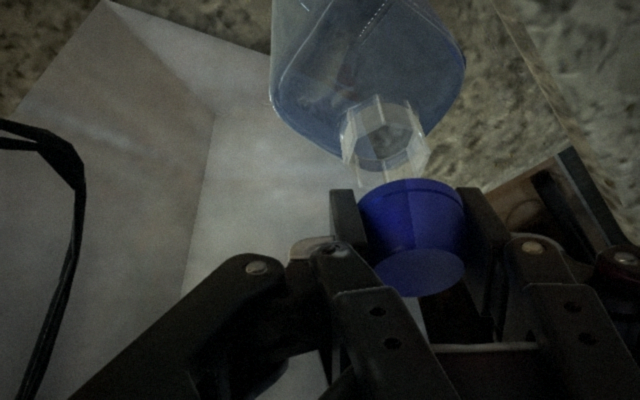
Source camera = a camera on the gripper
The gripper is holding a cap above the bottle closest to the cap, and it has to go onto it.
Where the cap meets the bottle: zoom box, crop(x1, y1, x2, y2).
crop(320, 20, 590, 290)
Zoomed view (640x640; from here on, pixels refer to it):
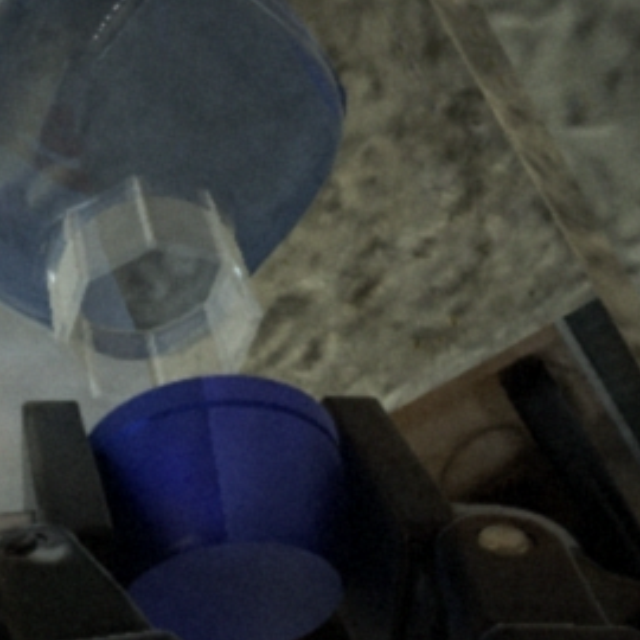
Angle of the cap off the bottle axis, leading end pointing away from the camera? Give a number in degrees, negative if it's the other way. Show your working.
Leading end at [205, 452]
20 mm back along its center line: [228, 592]
If it were straight, that would be at [235, 564]
The difference has a component of 29.5 px farther from the camera
At about 6.34 px/mm, that's 29.5 / 6.34 = 4.7 mm
Its tail end leans asin(4.7 / 20) = 14° that way, so its leading end points closer to the camera
Answer: -14
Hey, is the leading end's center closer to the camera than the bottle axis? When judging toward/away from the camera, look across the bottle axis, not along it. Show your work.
Leading end at [205, 452], bottle at [160, 329]
Gap along the axis ≈ 12.7 mm
Pushed straight on, it lands at [189, 392]
Its miss has a component of 68.1 px farther from the camera
Scale that way ≈ 6.32 px/mm
Offset = 68.1 / 6.32 = 10.8 mm
Answer: no
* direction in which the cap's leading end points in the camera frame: [-0.03, -0.78, 0.62]
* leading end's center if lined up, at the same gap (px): [174, 388]
